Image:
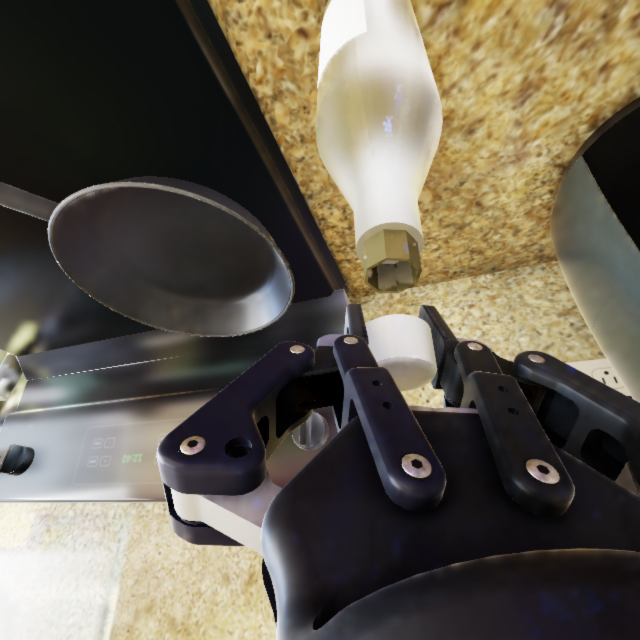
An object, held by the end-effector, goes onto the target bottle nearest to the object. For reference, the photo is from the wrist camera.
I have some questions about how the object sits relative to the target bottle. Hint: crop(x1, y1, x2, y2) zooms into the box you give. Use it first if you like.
crop(300, 210, 490, 400)
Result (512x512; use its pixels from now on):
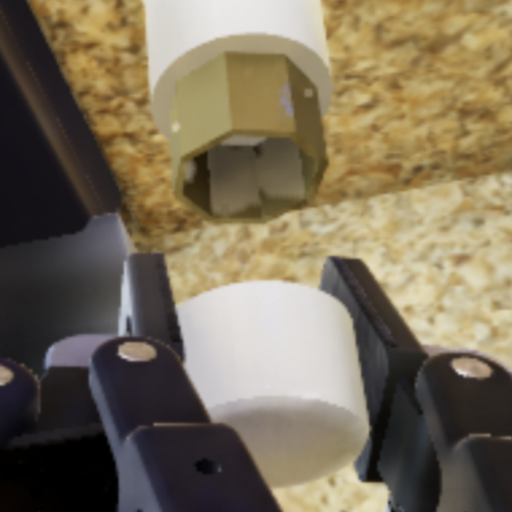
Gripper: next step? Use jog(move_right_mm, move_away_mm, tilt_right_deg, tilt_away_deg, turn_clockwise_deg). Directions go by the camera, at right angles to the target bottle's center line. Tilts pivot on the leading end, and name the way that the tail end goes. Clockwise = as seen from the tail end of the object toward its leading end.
jog(1.7, -12.1, -1, 4, 0)
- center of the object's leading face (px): (253, 338)
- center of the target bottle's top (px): (248, 179)
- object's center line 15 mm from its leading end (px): (263, 421)
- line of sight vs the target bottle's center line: 51°
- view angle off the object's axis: 57°
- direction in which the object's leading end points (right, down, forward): [0.03, -0.80, 0.59]
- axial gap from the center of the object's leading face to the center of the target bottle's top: 22.8 mm
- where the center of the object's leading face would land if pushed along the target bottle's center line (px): (242, 224)
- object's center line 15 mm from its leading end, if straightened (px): (262, 424)
